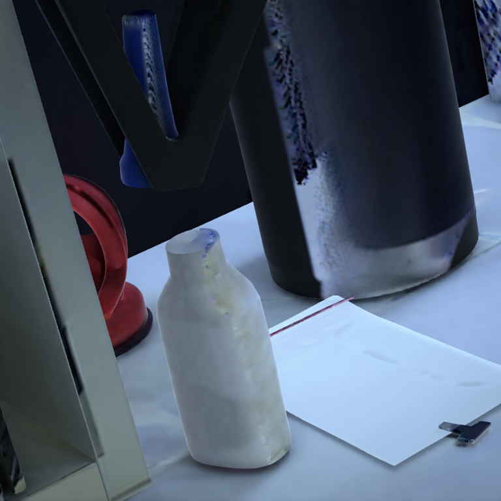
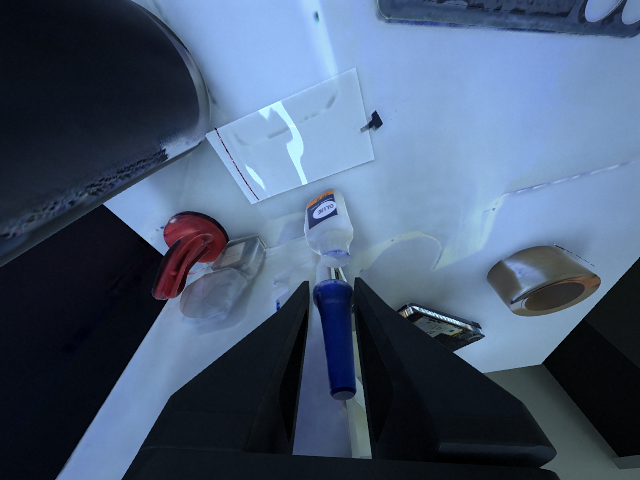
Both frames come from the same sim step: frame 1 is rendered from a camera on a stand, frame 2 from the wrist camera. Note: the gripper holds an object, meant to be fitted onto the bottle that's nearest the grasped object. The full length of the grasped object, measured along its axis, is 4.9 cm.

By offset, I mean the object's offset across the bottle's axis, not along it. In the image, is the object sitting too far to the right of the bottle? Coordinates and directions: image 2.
No

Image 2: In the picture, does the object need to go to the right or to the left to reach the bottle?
It needs to go to the right.

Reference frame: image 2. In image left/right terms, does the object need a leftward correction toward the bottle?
No

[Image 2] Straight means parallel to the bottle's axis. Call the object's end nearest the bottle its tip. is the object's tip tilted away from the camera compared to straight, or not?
yes

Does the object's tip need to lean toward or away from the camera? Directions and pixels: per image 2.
It needs to lean toward the camera.

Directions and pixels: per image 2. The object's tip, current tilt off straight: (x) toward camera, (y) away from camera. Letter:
y

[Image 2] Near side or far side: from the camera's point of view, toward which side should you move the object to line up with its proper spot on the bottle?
Near side

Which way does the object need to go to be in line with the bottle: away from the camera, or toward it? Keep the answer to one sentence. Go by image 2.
It needs to go toward the camera.
